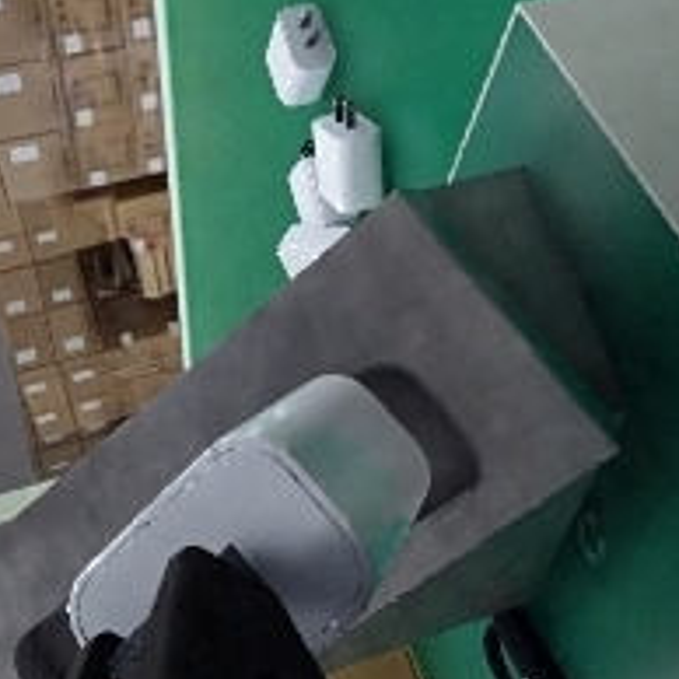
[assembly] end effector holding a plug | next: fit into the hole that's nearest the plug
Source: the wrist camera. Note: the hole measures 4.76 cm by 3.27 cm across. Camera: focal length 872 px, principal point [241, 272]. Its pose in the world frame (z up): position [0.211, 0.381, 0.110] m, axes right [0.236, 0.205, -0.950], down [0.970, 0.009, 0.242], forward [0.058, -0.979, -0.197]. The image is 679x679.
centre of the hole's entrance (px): [354, 477]
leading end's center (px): [307, 492]
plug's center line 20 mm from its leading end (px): [269, 533]
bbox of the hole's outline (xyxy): [223, 344, 501, 604]
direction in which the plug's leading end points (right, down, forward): [0.36, -0.07, 0.93]
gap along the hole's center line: 30.1 mm
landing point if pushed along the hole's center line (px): [347, 447]

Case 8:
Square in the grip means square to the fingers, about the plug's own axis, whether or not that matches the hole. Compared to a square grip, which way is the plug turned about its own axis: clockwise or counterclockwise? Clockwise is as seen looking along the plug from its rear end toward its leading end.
counterclockwise

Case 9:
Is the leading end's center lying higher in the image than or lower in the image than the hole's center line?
higher

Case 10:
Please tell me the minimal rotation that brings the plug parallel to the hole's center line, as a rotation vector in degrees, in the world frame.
[-1, 0, -1]

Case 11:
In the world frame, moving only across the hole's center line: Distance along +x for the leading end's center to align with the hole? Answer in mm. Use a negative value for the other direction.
6.4

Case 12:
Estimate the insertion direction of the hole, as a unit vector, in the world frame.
[0.06, -0.85, -0.53]

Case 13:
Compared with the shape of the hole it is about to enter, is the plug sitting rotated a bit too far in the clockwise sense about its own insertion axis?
No

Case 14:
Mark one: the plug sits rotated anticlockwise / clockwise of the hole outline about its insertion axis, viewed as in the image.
anticlockwise
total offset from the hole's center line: 6.4 mm
